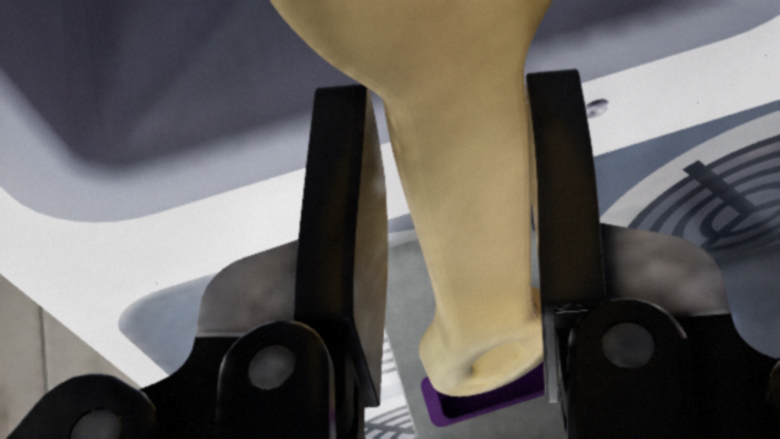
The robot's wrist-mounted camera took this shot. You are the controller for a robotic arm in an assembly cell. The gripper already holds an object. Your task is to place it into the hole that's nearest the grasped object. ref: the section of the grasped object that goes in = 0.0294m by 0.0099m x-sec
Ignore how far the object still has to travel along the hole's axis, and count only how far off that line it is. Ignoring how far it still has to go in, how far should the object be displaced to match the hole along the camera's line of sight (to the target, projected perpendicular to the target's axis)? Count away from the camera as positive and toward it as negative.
+8.4 mm

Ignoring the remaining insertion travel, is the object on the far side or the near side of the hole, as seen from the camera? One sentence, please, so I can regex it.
It is on the near side.

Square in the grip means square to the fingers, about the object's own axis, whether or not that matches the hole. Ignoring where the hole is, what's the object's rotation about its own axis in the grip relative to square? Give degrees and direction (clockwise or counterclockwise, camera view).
20.8° counterclockwise

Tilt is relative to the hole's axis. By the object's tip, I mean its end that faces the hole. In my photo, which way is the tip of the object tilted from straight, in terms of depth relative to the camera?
Toward the camera

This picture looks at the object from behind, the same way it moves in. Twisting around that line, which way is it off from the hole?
Counterclockwise.
